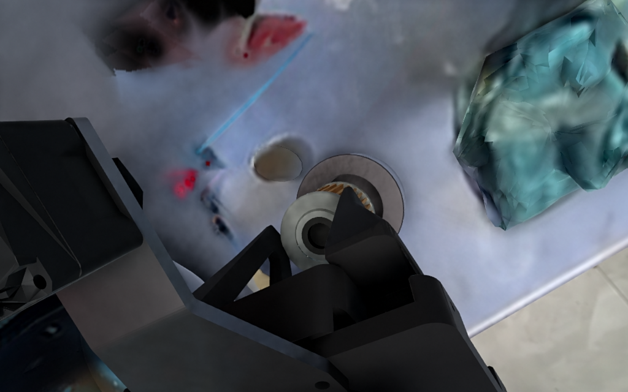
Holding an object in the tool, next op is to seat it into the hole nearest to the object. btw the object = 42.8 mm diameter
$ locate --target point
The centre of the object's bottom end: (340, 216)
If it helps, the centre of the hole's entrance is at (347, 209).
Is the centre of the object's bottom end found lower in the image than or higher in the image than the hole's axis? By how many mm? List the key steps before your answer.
Leading end at (340, 216), hole at (347, 209)
Gap along the axis ≈ 6.0 mm
Pushed straight in, it lands at (342, 214)
Its miss has a component of 5.5 px down in the image
Scale that way ≈ 1.57 px/mm
Offset = 5.5 / 1.57 = 3.5 mm
Answer: lower, 3.5 mm

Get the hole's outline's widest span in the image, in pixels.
71 px

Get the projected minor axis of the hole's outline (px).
68 px

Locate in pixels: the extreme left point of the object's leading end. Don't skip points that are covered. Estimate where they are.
(306, 214)

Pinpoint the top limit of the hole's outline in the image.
(347, 173)

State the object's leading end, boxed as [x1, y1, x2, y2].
[306, 181, 375, 249]

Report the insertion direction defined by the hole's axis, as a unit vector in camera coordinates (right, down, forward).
[0.28, -0.12, 0.95]

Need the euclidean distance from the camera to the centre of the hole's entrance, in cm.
23.4 cm

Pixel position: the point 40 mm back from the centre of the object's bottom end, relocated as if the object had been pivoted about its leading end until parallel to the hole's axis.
(323, 229)
